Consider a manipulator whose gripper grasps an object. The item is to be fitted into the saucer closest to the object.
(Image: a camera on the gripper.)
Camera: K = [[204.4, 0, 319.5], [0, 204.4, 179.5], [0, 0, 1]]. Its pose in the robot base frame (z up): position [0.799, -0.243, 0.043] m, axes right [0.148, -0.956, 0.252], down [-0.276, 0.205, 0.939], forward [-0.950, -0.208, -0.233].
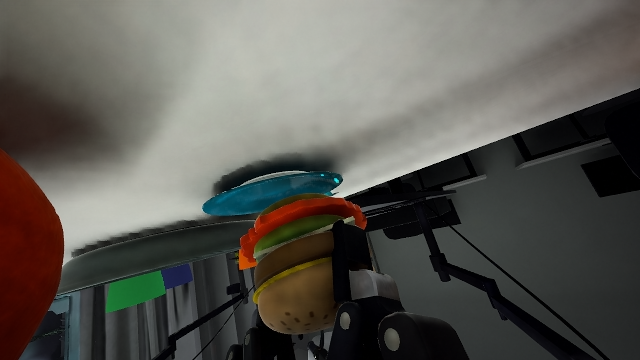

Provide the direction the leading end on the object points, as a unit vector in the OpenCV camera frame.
[-0.25, -0.74, 0.62]
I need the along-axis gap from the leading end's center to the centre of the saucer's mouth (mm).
18.5 mm
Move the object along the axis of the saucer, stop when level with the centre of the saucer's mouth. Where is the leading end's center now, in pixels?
(293,192)
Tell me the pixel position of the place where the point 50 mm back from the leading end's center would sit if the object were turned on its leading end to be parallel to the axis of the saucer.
(316,293)
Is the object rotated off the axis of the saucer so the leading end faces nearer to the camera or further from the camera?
further
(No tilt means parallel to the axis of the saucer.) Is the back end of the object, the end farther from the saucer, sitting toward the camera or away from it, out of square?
Toward the camera
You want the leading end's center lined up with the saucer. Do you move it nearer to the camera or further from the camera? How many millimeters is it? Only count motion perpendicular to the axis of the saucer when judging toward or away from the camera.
Hard to tell from this view: somewhere between 3.0 mm further and 18.0 mm further. I'd look again from closer, or from another side.
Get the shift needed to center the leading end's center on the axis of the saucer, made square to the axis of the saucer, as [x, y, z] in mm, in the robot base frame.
[-5.2, 11.0, 0.0]
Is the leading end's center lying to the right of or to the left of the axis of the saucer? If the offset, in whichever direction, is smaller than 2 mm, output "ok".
right
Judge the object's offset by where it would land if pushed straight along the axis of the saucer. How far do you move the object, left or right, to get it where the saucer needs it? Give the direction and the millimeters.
11.2 mm left
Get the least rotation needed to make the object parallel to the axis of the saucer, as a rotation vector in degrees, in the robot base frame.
[2, -25, 0]
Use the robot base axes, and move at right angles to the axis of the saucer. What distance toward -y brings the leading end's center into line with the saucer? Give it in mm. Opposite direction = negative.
-11.0
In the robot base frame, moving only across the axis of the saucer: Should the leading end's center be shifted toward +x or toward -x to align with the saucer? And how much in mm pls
Can't tell exactly from this view: somewhere between 11.0 mm -x and 5.0 mm +x. A closer look or another angle would help.
